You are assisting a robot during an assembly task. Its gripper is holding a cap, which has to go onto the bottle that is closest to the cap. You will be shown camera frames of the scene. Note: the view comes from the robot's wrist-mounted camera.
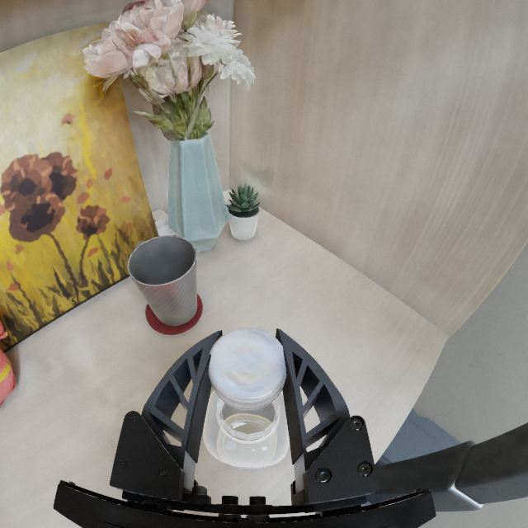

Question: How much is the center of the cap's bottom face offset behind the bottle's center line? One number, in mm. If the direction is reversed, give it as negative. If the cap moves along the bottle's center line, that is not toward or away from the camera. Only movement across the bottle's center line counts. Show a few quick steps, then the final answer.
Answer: Leading end at (247, 373), bottle at (248, 406)
Gap along the axis ≈ 10.7 mm
Pushed straight on, it lands at (247, 380)
Its miss has a component of 26.1 px away from the viewer
Scale that way ≈ 1.64 px/mm
Offset = 26.1 / 1.64 = 15.9 mm
Answer: 15.9
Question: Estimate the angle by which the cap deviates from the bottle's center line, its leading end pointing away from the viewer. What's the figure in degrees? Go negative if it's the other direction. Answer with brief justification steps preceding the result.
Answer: Leading end at (247, 373)
20 mm back along its center line: (247, 362)
If it were straight, that would be at (248, 358)
The difference has a component of 4.2 px toward the viewer
At about 1.88 px/mm, that's 4.2 / 1.88 = 2.2 mm
Its back end leans asin(2.2 / 20) = 6° that way, so its leading end points away from the viewer
Answer: 6
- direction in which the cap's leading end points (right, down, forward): [-0.05, 0.62, 0.78]
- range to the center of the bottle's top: 15.5 cm
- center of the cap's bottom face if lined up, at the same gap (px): (248, 401)
